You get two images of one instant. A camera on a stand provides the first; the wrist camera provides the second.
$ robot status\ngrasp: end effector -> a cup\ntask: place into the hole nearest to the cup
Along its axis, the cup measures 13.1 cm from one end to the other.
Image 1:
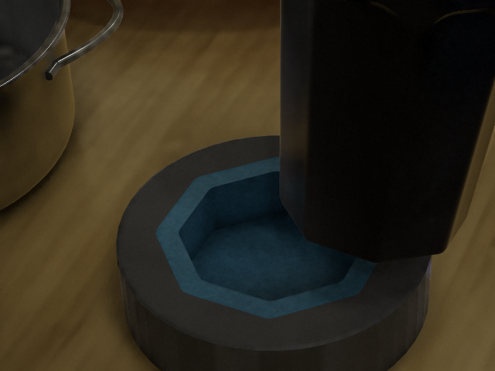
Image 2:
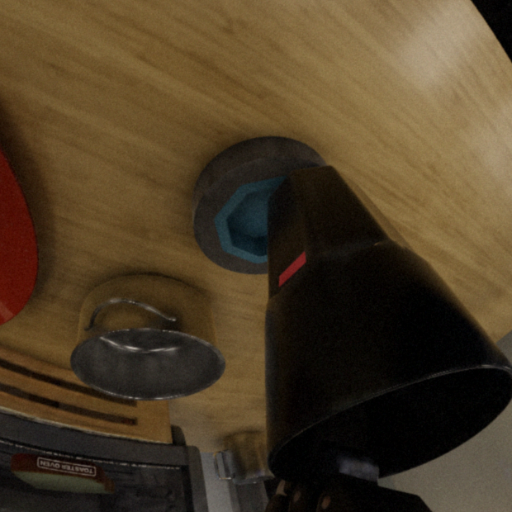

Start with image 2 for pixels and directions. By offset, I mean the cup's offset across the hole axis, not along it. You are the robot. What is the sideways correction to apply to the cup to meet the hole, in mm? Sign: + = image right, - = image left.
-26.2 mm
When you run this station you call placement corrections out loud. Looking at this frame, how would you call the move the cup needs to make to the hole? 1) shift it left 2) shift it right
1
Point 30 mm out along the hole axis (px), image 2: (282, 258)
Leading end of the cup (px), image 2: (314, 208)
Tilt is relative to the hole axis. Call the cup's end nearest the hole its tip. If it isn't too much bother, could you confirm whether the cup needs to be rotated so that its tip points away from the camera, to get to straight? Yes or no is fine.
No
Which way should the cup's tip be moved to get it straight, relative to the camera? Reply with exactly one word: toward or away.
toward
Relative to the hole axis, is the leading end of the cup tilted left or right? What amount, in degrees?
Right, 3°
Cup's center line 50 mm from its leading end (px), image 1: (396, 55)
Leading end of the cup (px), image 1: (372, 210)
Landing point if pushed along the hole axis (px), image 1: (371, 260)
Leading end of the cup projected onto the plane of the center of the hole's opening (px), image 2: (304, 187)
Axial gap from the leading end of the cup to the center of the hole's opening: 19.8 mm
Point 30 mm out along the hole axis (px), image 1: (271, 156)
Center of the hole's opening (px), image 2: (271, 223)
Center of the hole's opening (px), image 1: (273, 232)
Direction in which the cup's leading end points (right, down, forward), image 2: [-0.15, -0.53, 0.84]
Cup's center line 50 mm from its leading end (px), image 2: (337, 267)
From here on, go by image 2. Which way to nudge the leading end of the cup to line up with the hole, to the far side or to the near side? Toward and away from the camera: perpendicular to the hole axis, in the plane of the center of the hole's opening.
Far side
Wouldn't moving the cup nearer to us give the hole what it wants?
No
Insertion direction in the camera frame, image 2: [-0.25, -0.64, 0.73]
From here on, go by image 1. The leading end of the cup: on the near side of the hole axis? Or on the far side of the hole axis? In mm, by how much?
Near side, 12.3 mm
